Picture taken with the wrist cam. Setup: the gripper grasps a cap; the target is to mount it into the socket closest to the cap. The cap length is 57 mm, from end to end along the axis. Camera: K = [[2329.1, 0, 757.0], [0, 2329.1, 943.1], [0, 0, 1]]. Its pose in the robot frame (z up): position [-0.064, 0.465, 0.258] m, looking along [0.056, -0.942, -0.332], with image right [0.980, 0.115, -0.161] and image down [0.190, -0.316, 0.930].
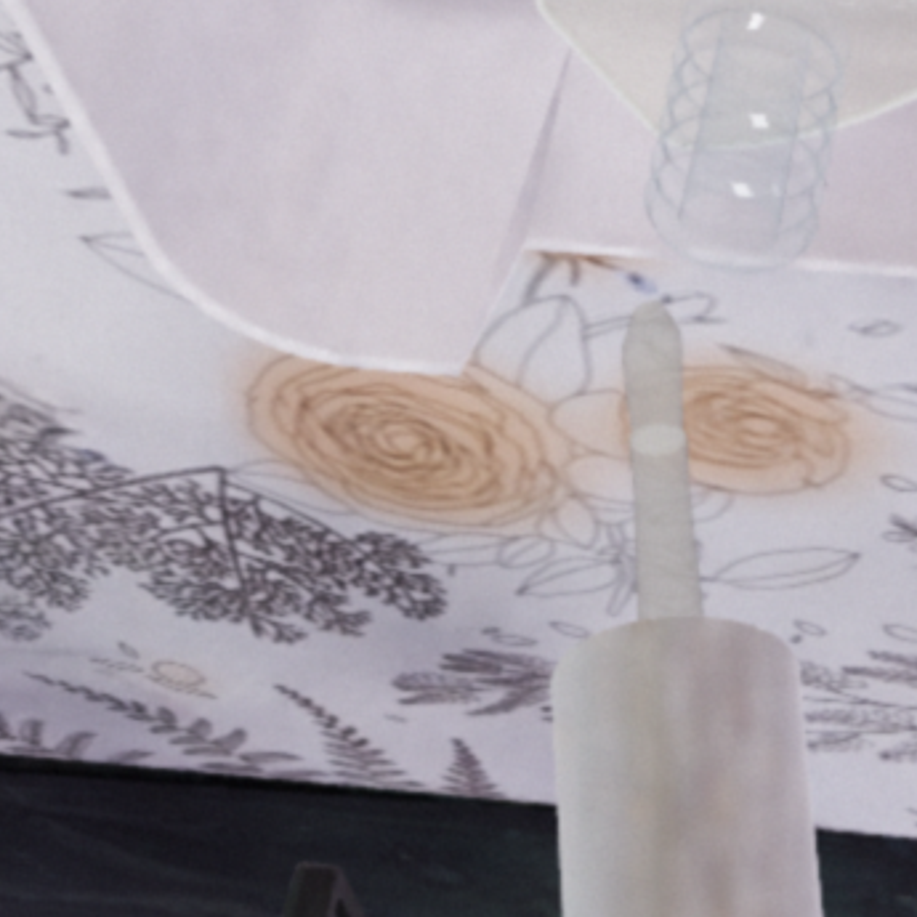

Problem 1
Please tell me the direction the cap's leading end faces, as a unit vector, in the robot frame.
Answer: [-0.23, -0.04, -0.97]
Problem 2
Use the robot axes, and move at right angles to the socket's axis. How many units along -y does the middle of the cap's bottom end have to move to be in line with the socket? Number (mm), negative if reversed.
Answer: -5
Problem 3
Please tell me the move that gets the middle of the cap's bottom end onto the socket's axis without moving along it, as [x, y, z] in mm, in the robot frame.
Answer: [4.2, 4.7, 0.0]
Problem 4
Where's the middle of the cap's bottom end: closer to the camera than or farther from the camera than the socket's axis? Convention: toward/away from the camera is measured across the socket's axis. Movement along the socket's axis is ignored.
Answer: Farther
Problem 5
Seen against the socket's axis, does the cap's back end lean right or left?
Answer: Right
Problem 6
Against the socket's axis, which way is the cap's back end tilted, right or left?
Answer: Right
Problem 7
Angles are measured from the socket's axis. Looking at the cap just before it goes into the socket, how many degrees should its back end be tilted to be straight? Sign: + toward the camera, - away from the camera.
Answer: -3°
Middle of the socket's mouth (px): (728, 226)
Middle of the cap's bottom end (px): (648, 310)
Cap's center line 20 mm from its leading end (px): (667, 575)
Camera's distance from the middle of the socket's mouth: 15.9 cm
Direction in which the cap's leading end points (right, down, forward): [-0.08, -0.93, 0.35]
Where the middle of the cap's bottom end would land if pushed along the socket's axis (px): (660, 256)
